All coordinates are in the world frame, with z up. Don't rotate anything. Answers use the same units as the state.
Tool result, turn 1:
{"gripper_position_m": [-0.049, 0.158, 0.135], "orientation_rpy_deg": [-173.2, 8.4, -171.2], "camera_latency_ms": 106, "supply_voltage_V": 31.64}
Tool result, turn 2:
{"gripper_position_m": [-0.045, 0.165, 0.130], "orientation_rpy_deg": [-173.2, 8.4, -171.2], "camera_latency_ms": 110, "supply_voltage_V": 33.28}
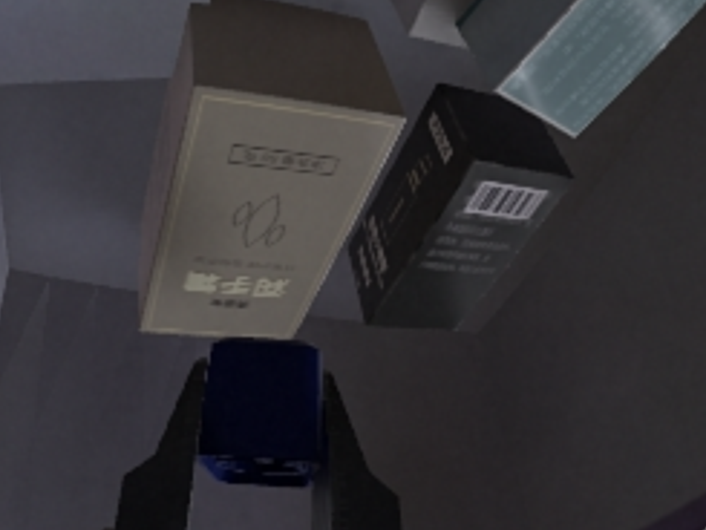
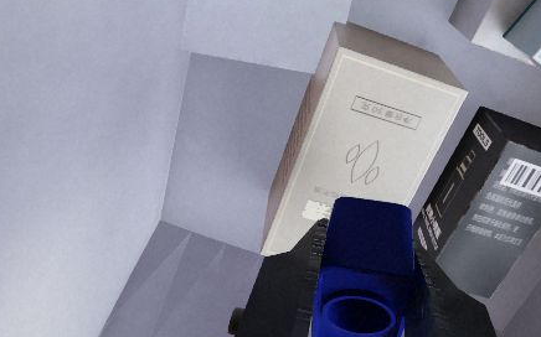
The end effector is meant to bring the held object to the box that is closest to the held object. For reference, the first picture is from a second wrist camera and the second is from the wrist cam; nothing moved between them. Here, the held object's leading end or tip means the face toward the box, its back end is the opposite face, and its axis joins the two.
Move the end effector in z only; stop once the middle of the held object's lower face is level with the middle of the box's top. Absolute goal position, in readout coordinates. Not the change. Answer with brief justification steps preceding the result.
Now at [-0.045, 0.165, 0.130]
Move by [0.000, 0.000, -0.038]
x: -0.045 + 0.000 = -0.045
y: 0.165 + 0.000 = 0.165
z: 0.130 - 0.038 = 0.092
Answer: [-0.045, 0.165, 0.092]
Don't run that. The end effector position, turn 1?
[-0.049, 0.158, 0.135]
